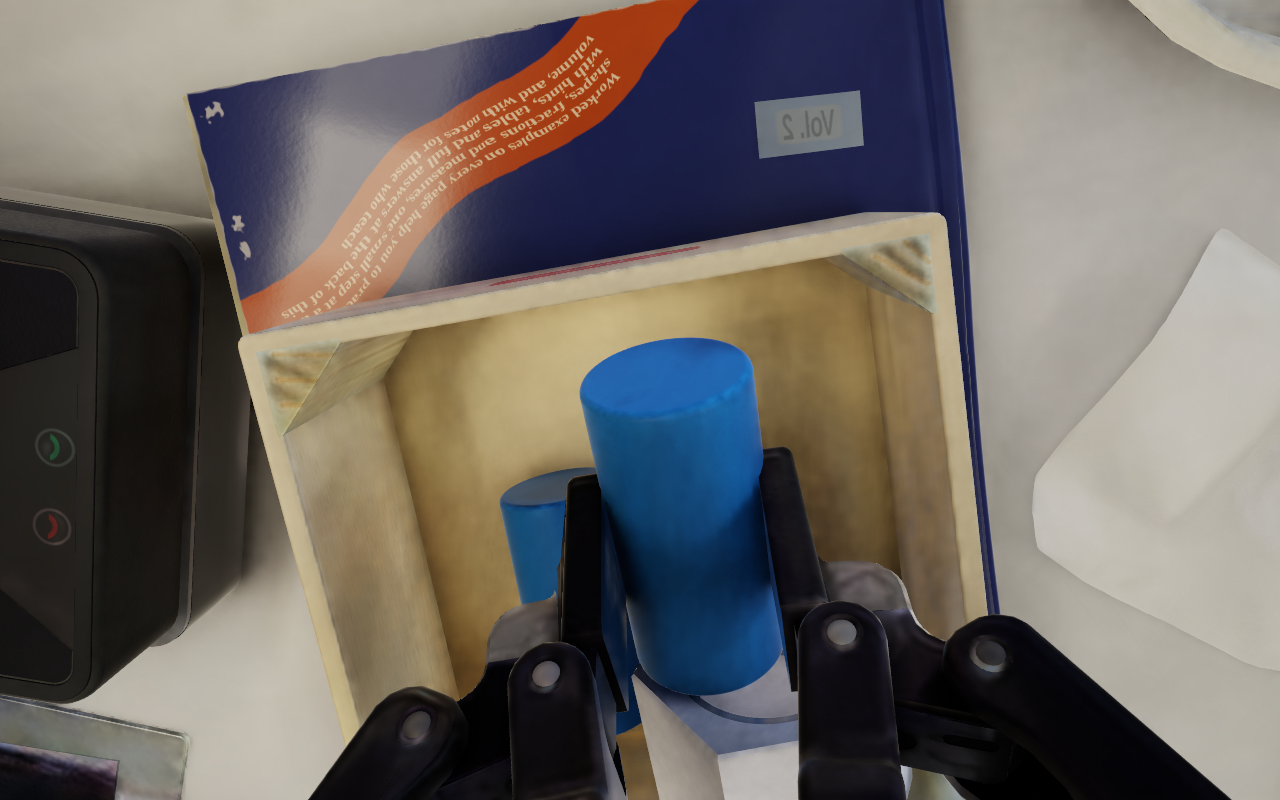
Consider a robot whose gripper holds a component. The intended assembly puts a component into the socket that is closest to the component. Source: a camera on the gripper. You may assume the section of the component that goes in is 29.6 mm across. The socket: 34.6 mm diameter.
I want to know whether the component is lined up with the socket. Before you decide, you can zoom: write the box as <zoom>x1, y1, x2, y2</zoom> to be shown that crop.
<zoom>480, 250, 980, 750</zoom>
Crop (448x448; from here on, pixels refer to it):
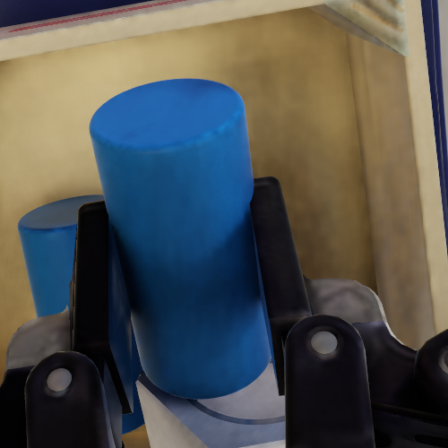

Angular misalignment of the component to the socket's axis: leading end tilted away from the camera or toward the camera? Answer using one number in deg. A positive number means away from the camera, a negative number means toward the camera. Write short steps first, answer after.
If it were straight, the component would be seen about 48° from end-on
It's seen about 48° from end-on
Its back end leans 48 - 48 = 0°
Answer: 0

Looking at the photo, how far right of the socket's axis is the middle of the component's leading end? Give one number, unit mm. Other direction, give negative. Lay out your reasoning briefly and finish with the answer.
Leading end at (206, 351), socket at (257, 357)
Gap along the axis ≈ 1.1 mm
Pushed straight in, it lands at (207, 355)
Its miss has a component of 49.5 px left
Scale that way ≈ 4.56 px/mm
Offset = 49.5 / 4.56 = 10.9 mm
Answer: -10.9

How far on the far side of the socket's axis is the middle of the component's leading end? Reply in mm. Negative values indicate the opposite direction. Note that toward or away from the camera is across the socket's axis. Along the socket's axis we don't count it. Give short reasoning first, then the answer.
Leading end at (206, 351), socket at (257, 357)
Gap along the axis ≈ 1.1 mm
Pushed straight in, it lands at (207, 355)
Its miss has a component of 9.7 px away from the camera
Scale that way ≈ 3.19 px/mm
Offset = 9.7 / 3.19 = 3.0 mm
Answer: 3.0
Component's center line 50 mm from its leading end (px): (172, 155)
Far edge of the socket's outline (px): (247, 307)
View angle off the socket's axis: 47°
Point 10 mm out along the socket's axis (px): (252, 322)
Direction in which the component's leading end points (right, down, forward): [0.17, 0.88, 0.45]
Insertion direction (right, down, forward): [0.17, 0.88, 0.44]
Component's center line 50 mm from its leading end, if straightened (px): (172, 154)
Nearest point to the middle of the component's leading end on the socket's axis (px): (257, 354)
